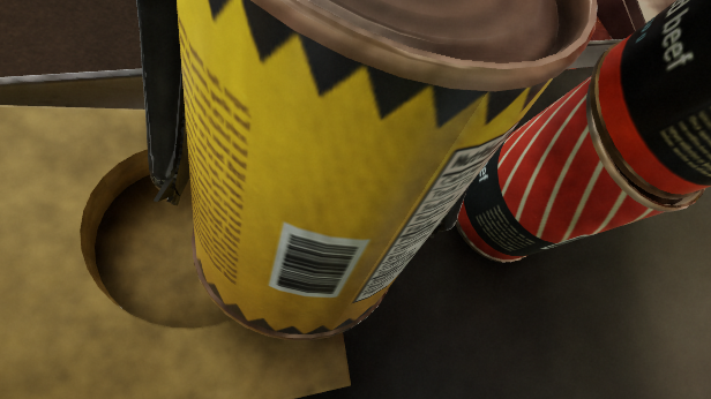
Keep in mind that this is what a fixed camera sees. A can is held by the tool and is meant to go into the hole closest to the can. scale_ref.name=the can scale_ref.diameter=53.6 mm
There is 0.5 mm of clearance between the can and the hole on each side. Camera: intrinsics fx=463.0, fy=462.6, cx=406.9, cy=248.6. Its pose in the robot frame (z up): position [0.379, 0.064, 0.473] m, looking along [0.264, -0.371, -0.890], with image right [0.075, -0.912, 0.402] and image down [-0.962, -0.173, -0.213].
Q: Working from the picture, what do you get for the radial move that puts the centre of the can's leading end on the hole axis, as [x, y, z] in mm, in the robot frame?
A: [3.1, 27.4, 0.0]
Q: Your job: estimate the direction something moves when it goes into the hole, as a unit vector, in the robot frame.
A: [0.00, 0.00, -1.00]
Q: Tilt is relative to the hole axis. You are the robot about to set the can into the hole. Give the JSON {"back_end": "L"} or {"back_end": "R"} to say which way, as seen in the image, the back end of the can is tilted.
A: {"back_end": "L"}
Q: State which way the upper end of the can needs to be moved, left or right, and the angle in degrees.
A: Right, 3.0 degrees
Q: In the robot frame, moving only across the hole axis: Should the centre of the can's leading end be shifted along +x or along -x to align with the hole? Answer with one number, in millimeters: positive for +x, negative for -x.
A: 3.1
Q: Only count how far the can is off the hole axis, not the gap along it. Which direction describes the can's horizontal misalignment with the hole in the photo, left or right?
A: Right
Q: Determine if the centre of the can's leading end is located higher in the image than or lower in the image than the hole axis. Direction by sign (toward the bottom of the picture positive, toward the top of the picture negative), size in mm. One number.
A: 5.4
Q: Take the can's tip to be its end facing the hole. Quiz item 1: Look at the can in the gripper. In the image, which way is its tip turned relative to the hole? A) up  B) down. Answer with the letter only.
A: B
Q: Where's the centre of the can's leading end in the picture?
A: [300, 245]
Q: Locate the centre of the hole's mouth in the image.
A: [194, 232]
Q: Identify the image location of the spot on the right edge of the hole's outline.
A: [291, 241]
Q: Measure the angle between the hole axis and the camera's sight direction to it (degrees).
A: 14.2
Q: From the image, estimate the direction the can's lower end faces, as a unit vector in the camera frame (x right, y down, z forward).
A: [-0.34, 0.46, 0.82]
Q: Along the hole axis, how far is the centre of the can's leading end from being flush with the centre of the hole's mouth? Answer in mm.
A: Unclear from nearly end-on: about 7 to 23 mm. A side view would settle it.
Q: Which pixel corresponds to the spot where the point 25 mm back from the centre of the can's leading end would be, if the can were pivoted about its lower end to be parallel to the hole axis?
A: [321, 221]
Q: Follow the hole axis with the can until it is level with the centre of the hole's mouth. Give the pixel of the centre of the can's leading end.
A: [288, 258]
